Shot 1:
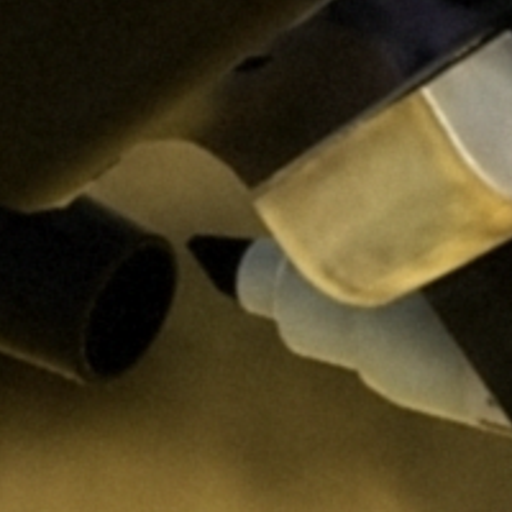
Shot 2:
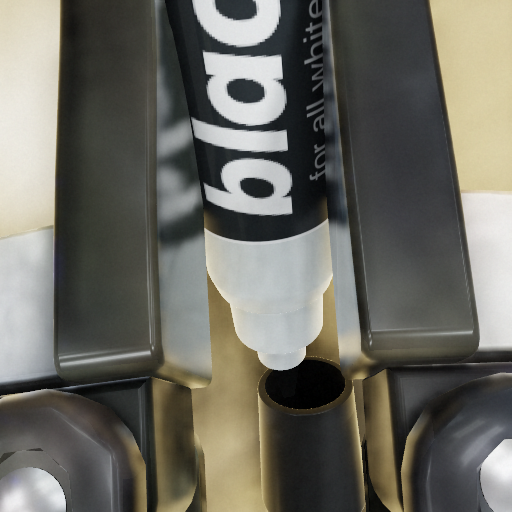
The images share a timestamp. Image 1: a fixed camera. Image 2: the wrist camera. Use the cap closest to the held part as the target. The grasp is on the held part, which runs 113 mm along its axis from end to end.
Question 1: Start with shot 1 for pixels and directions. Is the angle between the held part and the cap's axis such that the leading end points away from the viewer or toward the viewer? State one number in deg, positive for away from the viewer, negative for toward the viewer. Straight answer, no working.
8
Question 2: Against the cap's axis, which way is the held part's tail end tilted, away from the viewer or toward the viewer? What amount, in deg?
8 degrees toward
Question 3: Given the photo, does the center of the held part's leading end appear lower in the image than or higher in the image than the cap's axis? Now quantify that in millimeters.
7 mm higher
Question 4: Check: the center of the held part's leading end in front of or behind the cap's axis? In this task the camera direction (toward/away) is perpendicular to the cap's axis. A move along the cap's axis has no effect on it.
in front
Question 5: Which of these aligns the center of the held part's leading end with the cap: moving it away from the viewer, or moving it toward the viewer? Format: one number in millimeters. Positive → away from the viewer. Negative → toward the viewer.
3
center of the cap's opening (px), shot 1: (130, 311)
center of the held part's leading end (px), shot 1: (193, 252)
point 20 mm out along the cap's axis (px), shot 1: (313, 397)
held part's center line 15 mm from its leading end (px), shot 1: (335, 284)
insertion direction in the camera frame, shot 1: [-0.89, -0.38, 0.23]
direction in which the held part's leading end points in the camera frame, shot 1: [-0.92, -0.20, 0.35]
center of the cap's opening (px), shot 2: (304, 382)
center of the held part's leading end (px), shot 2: (286, 389)
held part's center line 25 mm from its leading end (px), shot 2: (272, 253)
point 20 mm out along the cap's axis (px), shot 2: (296, 272)
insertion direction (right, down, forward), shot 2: [0.10, 0.91, 0.40]
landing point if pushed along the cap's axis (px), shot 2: (289, 413)
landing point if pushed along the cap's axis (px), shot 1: (152, 233)
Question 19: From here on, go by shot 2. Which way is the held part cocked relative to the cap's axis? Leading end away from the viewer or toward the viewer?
away
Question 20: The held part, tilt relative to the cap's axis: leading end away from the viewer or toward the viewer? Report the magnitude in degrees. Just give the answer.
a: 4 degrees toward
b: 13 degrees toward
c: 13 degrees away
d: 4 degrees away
c
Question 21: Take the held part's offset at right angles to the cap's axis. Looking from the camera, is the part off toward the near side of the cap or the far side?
Near side
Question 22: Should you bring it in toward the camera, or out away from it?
Out away from it
